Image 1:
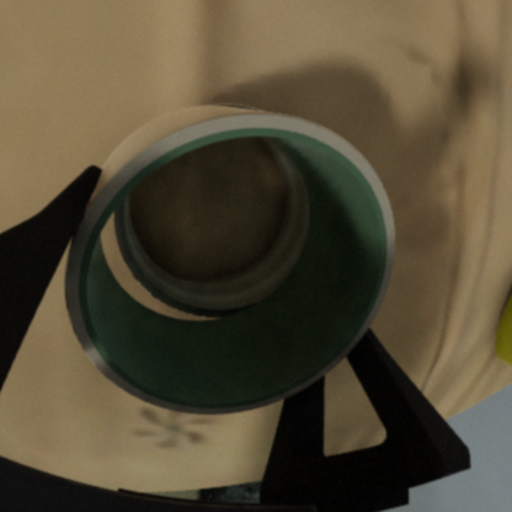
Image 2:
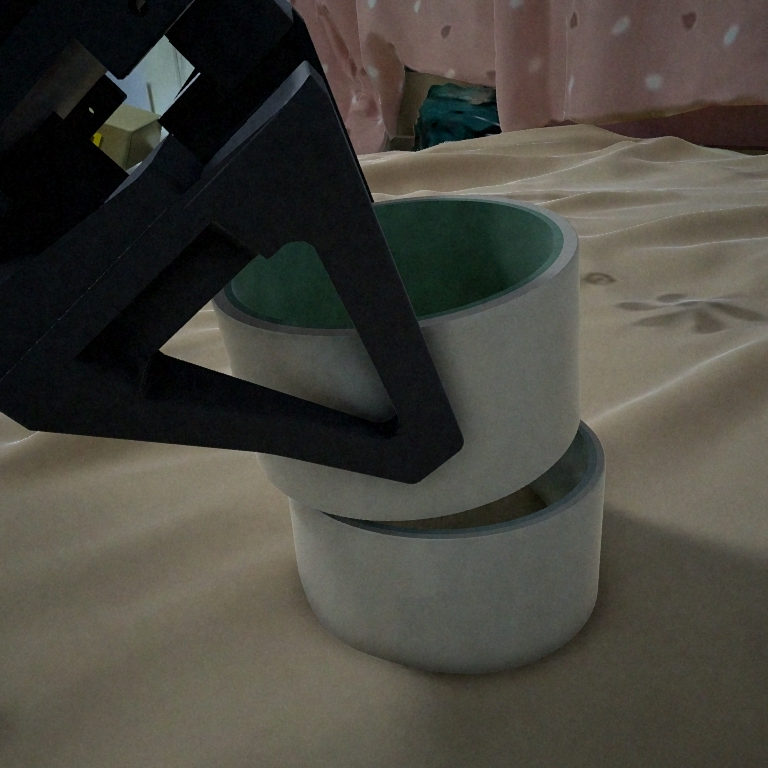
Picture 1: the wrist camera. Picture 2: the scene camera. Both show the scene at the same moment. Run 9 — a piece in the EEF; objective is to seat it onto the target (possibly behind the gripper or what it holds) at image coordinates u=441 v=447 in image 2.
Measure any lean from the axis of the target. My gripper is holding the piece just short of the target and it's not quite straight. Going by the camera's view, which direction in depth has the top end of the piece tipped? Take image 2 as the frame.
Toward the camera

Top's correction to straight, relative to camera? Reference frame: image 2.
7° away from the camera.

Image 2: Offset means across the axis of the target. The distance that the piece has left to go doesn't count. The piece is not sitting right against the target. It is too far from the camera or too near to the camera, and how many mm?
Too far from the camera, by 4.0 mm.

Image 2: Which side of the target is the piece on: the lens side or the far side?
the far side

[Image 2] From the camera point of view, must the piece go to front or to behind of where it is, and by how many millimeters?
To front, 4.0 mm

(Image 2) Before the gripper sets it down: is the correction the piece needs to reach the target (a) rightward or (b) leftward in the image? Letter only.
a

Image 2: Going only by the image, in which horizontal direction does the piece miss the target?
Leftward

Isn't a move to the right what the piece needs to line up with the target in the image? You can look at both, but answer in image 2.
Yes

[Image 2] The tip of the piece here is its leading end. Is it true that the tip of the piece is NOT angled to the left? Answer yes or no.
yes

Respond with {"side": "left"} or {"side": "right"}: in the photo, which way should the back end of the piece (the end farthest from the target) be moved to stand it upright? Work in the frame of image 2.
{"side": "right"}
